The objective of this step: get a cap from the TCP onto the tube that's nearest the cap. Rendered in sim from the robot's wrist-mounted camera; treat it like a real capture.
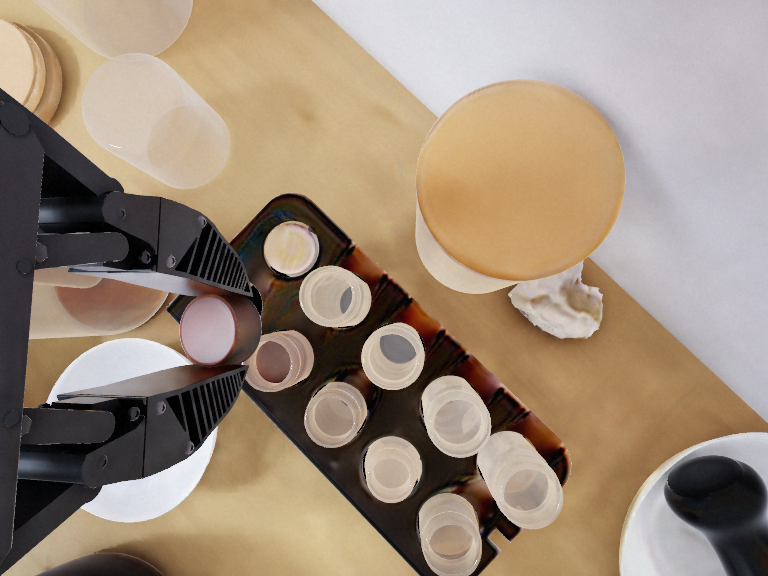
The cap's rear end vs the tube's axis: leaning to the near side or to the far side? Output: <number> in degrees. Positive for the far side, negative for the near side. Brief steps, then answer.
If it were straight, the cap would be seen about 24° from end-on
It's seen about 39° from end-on
Its rear end leans 39 - 24 = 15° to the far side, so its leading end points to the near side
=> 15
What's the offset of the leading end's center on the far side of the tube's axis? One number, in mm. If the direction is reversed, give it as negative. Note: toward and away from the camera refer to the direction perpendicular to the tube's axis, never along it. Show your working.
Leading end at (232, 329), tube at (267, 363)
Gap along the axis ≈ 14.9 mm
Pushed straight on, it lands at (245, 328)
Its miss has a component of 16.3 px to the far side
Scale that way ≈ 2.1 px/mm
Offset = 16.3 / 2.1 = 7.8 mm
=> 7.8
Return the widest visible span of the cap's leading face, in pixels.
72 px
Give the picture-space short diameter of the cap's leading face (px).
59 px
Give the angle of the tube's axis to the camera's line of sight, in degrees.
20 deg
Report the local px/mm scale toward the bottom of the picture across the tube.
2.2
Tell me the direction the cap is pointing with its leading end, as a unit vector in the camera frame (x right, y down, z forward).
[0.33, 0.07, 0.94]
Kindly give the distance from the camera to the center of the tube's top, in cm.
20.6 cm
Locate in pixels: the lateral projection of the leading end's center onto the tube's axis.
(255, 367)
